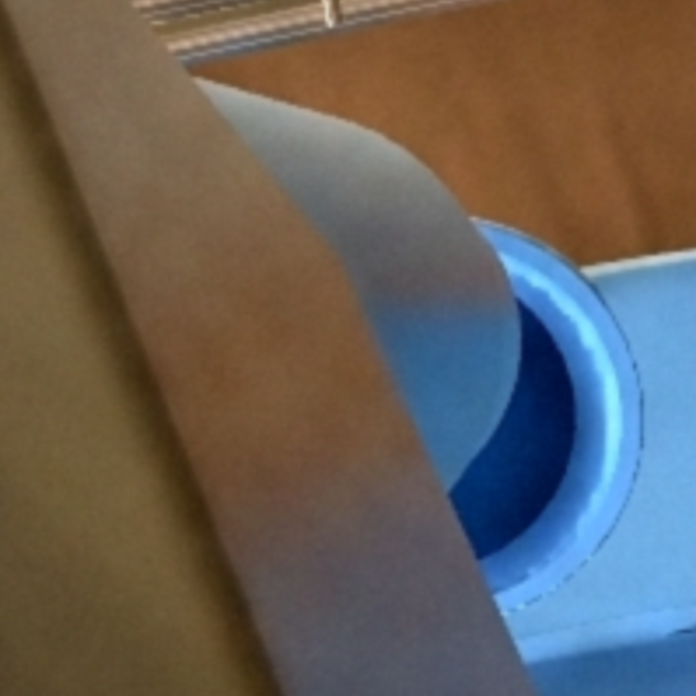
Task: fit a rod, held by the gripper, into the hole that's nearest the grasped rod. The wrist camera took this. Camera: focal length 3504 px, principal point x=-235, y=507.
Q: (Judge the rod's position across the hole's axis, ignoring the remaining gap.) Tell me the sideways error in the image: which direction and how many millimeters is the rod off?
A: Left, 4.9 mm

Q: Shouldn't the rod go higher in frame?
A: No

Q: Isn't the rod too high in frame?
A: Yes

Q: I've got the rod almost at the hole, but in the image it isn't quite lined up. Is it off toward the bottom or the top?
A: top
